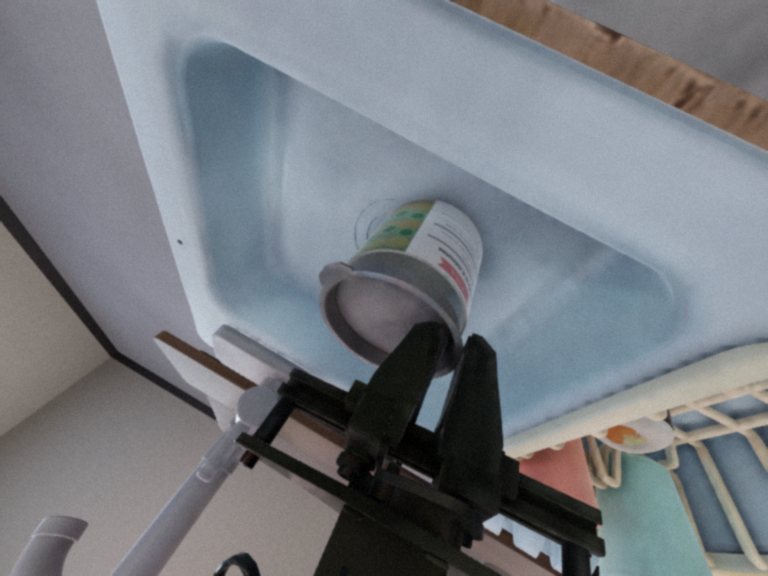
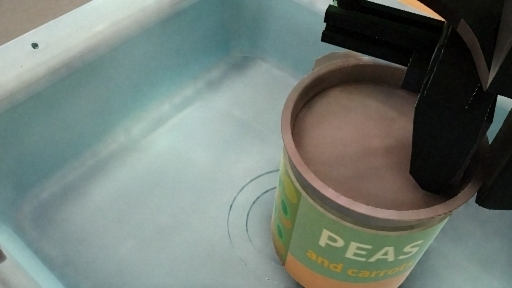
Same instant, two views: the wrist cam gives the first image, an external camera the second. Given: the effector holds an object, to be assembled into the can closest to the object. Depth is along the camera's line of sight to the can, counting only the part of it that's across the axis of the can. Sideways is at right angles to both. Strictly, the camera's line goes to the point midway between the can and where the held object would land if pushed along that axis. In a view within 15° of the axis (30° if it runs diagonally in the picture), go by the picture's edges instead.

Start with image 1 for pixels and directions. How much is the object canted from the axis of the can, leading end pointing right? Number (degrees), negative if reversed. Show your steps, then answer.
Leading end at (394, 315)
10 mm back along its center line: (385, 332)
If it were straight, that would be at (386, 331)
The difference has a component of 0.0 px right
At about 2.31 px/mm, that's 0.0 / 2.31 = 0.0 mm
Its rear end leans asin(0.0 / 10) = 0° that way
So: 0
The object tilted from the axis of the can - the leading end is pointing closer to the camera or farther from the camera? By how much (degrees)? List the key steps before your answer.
Leading end at (394, 315)
10 mm back along its center line: (385, 332)
If it were straight, that would be at (386, 331)
The difference has a component of 0.8 px farther from the camera
At about 1.42 px/mm, that's 0.8 / 1.42 = 0.6 mm
Its rear end leans asin(0.6 / 10) = 3° that way, so its leading end points closer to the camera
So: 3 degrees closer
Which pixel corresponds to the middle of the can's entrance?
(397, 307)
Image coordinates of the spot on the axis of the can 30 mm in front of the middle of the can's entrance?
(372, 357)
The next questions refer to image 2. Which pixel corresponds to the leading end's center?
(376, 147)
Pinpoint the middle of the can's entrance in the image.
(373, 154)
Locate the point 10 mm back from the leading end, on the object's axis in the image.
(383, 128)
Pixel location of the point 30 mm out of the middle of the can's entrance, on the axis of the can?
(398, 92)
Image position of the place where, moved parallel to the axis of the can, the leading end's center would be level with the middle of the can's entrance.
(373, 156)
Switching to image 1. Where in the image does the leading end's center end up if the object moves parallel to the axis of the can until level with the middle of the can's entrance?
(397, 309)
